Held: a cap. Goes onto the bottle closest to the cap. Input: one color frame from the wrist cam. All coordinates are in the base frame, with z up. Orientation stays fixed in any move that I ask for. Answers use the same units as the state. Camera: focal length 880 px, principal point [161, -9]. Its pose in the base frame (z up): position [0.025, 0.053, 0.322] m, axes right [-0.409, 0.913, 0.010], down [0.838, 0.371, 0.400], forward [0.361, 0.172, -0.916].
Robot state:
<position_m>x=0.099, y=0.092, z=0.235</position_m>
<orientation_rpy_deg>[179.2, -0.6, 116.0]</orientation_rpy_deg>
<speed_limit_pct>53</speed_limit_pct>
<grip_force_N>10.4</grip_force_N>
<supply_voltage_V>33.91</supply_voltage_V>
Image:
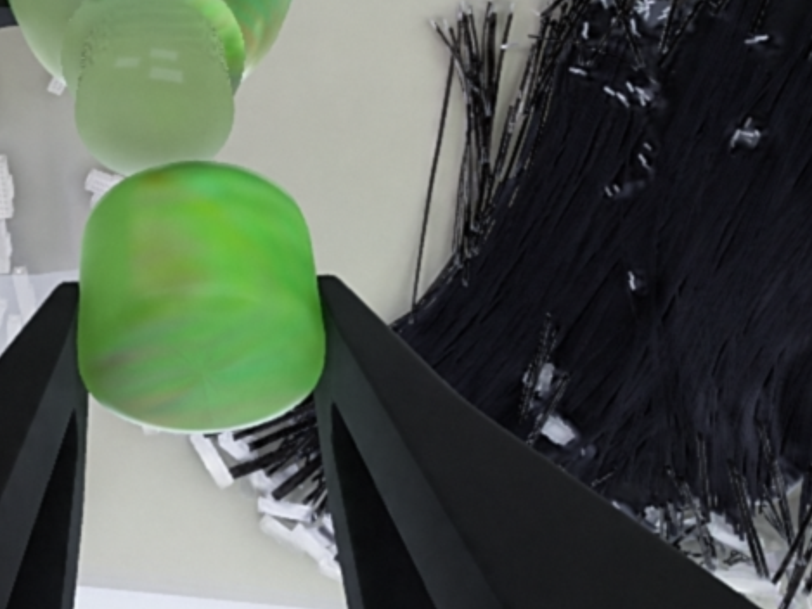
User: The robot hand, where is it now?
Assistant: x=0.099, y=0.092, z=0.235
